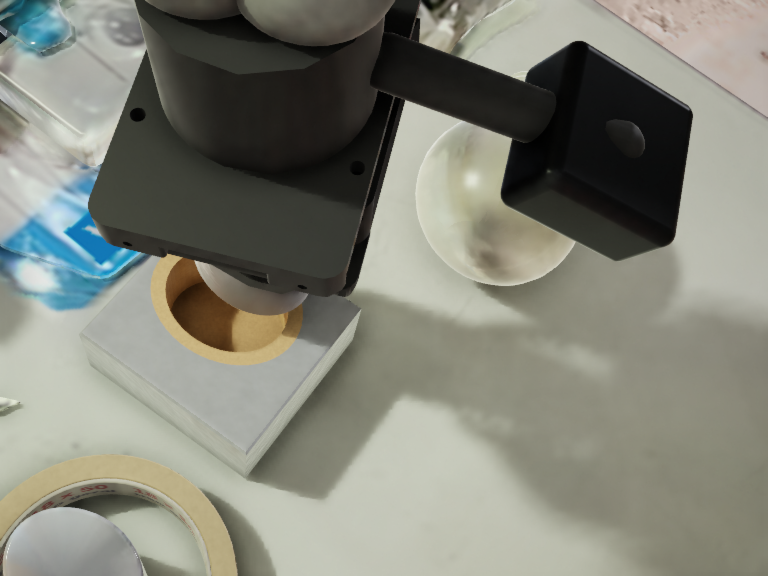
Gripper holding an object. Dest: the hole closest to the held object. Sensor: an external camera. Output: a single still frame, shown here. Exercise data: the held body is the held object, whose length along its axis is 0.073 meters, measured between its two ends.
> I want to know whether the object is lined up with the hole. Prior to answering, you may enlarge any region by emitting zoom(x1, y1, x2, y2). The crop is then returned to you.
zoom(90, 120, 420, 450)
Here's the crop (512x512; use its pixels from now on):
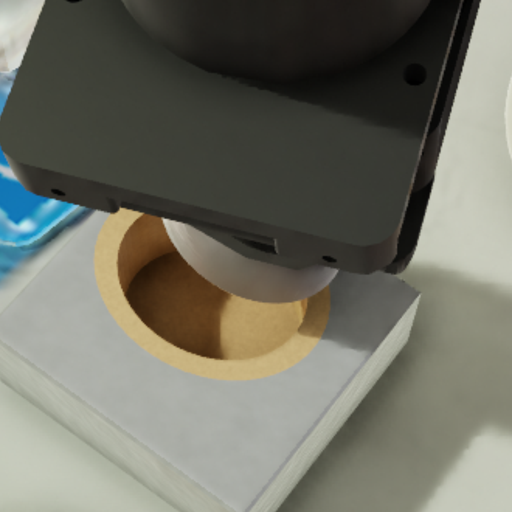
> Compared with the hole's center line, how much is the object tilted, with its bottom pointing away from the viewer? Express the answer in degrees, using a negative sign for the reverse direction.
8.6
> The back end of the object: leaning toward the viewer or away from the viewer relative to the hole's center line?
Toward
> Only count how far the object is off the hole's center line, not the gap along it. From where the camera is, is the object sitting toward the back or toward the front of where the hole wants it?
back
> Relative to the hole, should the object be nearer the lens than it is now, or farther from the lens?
Nearer
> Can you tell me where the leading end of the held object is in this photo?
x=253, y=219
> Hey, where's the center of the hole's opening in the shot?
x=212, y=278
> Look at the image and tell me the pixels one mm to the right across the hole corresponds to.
4.0
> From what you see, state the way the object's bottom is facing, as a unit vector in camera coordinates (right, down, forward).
[-0.26, 0.27, 0.93]
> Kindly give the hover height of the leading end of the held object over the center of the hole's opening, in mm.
15.4 mm
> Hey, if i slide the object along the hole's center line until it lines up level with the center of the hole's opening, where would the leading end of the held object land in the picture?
x=252, y=245
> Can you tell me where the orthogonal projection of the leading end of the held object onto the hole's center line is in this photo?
x=212, y=252
